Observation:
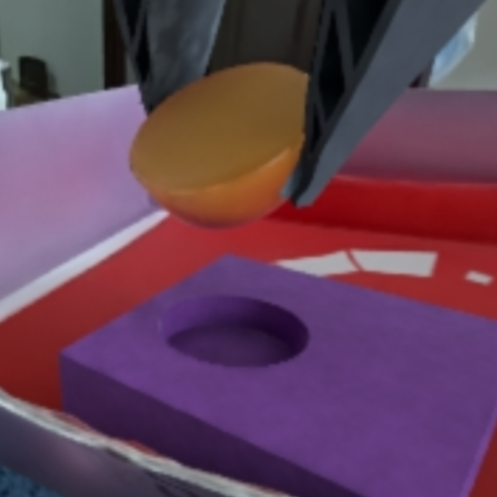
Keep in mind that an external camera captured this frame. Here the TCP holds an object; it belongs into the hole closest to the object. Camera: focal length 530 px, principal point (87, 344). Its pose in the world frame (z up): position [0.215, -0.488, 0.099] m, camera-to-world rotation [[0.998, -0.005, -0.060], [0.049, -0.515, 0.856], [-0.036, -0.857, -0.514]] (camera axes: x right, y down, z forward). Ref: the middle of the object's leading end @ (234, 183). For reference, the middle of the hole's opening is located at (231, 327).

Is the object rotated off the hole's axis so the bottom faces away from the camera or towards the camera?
Away
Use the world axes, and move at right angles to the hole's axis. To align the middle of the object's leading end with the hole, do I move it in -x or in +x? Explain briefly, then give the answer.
Move right ≈ 3.2 mm, along [0.98, -0.22, 0.00]
Move away from the camera ≈ -0.9 mm, along [0.22, 0.98, 0.00]
x: 3.2 × 0.98 + -0.9 × 0.22 = 2.9 mm
Answer: +x
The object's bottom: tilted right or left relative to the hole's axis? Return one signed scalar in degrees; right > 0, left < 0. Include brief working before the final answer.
Bottom at (234, 183)
10 mm back along its center line: (223, 148)
If it were straight, that would be at (239, 138)
The difference has a component of 13.5 px left
At about 4.66 px/mm, that's 13.5 / 4.66 = 2.9 mm
Its rear end leans asin(2.9 / 10) = 17° that way, so its bottom points right
Answer: +17
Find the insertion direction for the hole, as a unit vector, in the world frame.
[0.00, 0.00, -1.00]
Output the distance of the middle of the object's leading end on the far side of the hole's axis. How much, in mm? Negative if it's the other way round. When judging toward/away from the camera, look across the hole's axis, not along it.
+0.9
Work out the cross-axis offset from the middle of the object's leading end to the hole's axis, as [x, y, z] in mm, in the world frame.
[3.0, -1.6, 0.0]
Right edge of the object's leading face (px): (306, 169)
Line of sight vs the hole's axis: 61°
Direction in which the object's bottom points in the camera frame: [0.43, 0.54, 0.73]
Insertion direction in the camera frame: [0.04, 0.86, 0.51]
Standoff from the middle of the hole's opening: 37.4 mm
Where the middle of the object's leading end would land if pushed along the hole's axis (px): (219, 324)
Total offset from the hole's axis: 3.4 mm
